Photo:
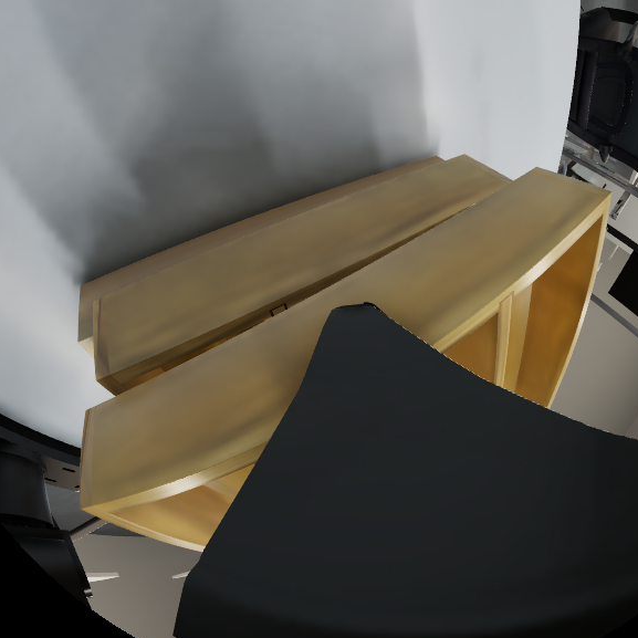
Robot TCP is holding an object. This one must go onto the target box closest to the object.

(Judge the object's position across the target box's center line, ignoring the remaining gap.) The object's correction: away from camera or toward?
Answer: Away from the camera.
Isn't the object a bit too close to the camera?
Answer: Yes
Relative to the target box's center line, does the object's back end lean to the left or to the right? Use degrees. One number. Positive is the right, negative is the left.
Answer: -2
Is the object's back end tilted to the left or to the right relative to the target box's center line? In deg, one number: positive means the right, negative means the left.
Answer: -2
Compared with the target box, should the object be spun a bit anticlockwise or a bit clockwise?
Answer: clockwise
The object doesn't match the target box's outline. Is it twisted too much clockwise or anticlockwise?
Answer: anticlockwise
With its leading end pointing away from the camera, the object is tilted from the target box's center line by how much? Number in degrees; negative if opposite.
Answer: 14
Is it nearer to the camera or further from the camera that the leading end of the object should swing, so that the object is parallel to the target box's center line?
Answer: nearer
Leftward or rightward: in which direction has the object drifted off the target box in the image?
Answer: Rightward
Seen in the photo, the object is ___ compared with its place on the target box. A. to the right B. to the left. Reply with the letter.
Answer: A
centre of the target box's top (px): (361, 392)
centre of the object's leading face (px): (401, 431)
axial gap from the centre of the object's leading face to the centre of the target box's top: 39.9 mm
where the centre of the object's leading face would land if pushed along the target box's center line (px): (363, 384)
